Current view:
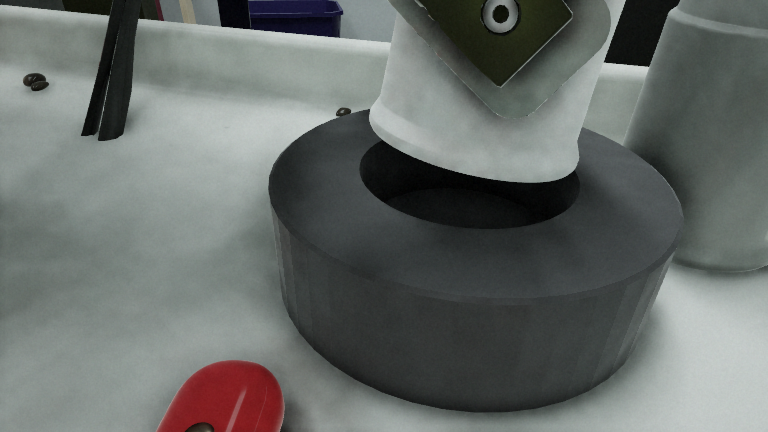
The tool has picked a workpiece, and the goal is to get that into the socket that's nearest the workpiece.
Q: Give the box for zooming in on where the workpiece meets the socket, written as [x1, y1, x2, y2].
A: [290, 0, 690, 400]
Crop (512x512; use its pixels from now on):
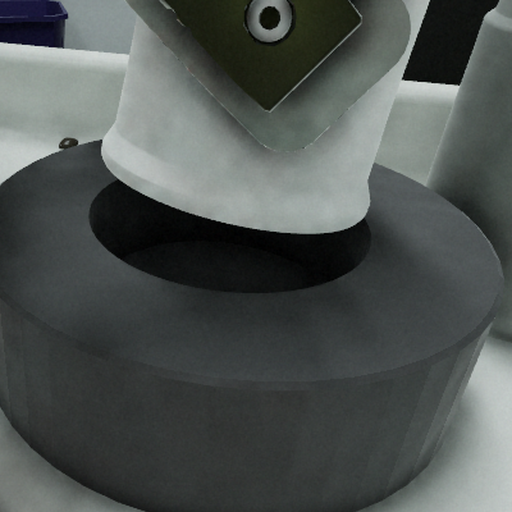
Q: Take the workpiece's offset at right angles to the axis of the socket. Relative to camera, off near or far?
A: Far
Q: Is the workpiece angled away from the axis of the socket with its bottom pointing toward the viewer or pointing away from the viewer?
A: Toward
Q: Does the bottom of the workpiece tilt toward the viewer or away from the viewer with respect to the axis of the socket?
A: Toward
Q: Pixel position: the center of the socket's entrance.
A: [226, 215]
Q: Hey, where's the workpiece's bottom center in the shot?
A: [230, 178]
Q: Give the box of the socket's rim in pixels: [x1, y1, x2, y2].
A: [88, 162, 371, 293]
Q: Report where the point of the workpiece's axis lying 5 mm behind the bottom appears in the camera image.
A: [238, 149]
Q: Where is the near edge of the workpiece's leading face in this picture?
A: [227, 225]
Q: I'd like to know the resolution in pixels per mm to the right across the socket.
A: 6.0
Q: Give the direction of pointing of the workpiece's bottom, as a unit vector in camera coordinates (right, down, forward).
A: [-0.17, 0.88, 0.45]
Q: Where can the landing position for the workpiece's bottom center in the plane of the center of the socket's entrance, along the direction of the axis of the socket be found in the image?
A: [226, 212]
